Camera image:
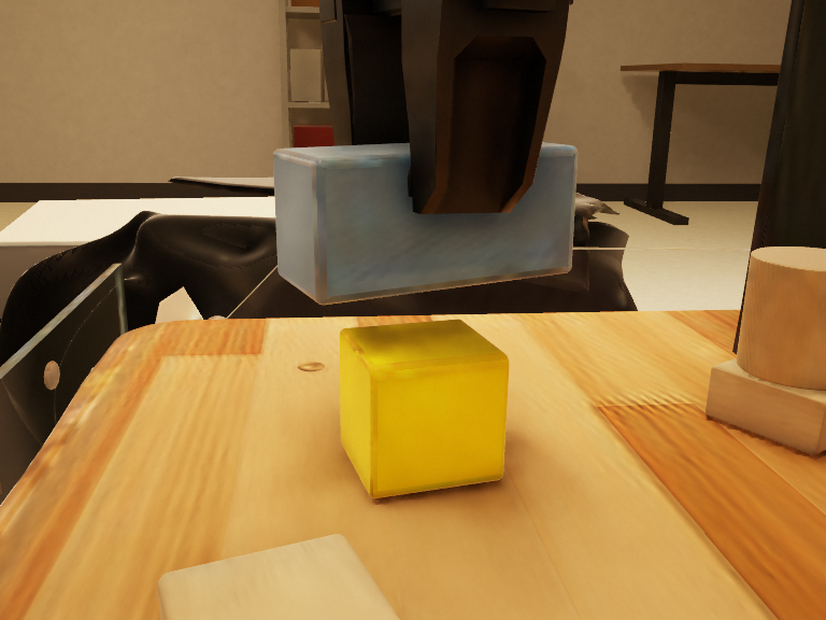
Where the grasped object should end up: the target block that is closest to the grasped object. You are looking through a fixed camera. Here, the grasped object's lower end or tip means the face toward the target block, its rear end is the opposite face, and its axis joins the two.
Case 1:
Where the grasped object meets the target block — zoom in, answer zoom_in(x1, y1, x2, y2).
zoom_in(160, 30, 590, 460)
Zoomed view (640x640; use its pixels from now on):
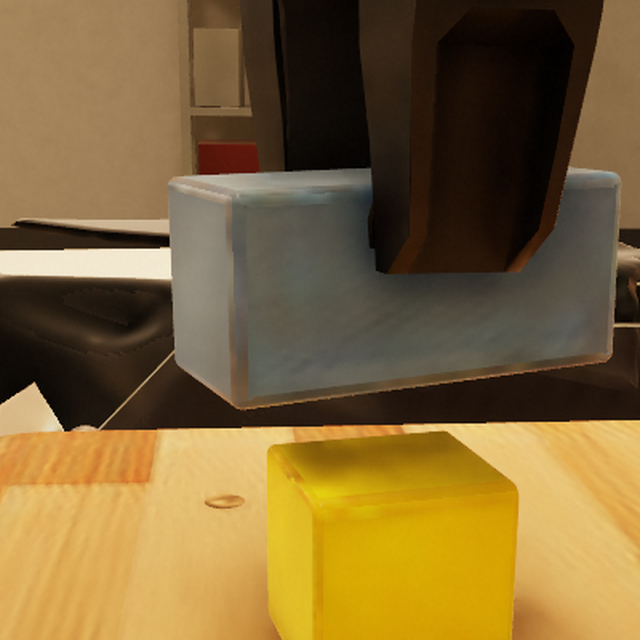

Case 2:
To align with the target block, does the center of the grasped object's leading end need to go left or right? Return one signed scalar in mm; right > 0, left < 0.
-1

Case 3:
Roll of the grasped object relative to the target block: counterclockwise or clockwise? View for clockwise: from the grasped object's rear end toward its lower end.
Counterclockwise

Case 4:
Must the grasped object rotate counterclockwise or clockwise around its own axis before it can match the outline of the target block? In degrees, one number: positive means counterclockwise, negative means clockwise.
-8.0

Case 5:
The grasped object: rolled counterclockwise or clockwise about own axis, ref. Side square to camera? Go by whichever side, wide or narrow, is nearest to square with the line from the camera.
Counterclockwise

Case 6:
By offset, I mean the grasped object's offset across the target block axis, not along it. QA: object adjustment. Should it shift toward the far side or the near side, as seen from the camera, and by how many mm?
Near side, 9 mm

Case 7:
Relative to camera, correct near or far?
Near

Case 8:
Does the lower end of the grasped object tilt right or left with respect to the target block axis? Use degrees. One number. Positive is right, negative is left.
1.4

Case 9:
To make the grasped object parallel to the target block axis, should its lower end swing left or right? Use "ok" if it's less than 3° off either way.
ok
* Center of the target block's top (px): (387, 461)
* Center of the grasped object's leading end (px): (394, 365)
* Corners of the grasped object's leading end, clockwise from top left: (172, 367), (513, 328), (616, 363), (236, 414)
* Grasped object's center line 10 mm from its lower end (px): (394, 299)
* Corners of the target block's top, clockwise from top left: (263, 441), (448, 426), (523, 484), (311, 504)
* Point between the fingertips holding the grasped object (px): (387, 241)
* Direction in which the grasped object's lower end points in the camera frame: [0.01, 0.96, 0.28]
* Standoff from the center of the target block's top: 13 mm
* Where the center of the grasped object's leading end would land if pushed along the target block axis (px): (392, 444)
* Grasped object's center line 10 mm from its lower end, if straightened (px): (395, 299)
